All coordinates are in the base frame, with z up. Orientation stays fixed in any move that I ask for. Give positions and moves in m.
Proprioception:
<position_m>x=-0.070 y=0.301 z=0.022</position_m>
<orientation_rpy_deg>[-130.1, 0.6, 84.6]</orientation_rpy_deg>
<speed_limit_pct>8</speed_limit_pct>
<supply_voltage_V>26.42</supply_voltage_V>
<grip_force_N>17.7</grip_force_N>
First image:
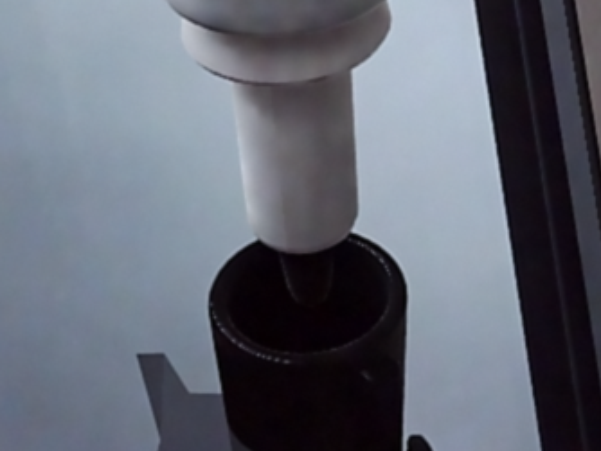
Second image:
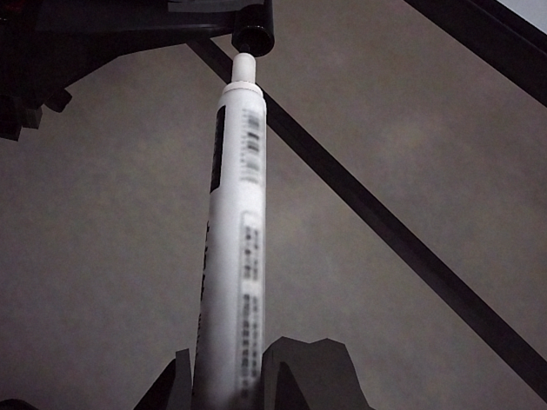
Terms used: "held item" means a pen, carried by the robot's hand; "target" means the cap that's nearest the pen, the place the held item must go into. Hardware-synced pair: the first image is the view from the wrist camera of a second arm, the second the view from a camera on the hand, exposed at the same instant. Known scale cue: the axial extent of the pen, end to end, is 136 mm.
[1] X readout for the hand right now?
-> -0.070
